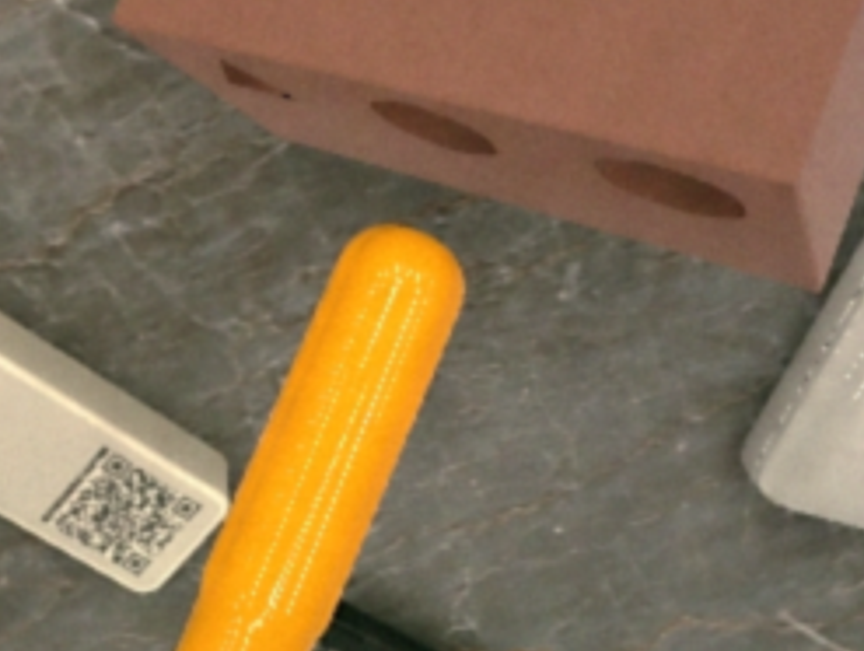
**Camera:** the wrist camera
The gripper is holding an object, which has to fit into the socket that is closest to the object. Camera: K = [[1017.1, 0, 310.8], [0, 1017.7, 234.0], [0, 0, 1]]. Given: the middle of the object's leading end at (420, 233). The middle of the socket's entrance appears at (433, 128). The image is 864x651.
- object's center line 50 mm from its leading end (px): (265, 595)
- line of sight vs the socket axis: 77°
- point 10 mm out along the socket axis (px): (406, 197)
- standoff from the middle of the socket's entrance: 14 mm
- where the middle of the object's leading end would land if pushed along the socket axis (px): (459, 134)
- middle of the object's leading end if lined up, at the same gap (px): (395, 225)
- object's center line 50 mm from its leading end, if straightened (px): (276, 598)

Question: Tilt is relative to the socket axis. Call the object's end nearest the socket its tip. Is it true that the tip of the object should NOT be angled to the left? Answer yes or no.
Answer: no

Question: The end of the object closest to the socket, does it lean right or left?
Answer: It leans right.

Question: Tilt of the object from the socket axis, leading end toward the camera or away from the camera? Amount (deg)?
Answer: away, 1°
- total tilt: 2°
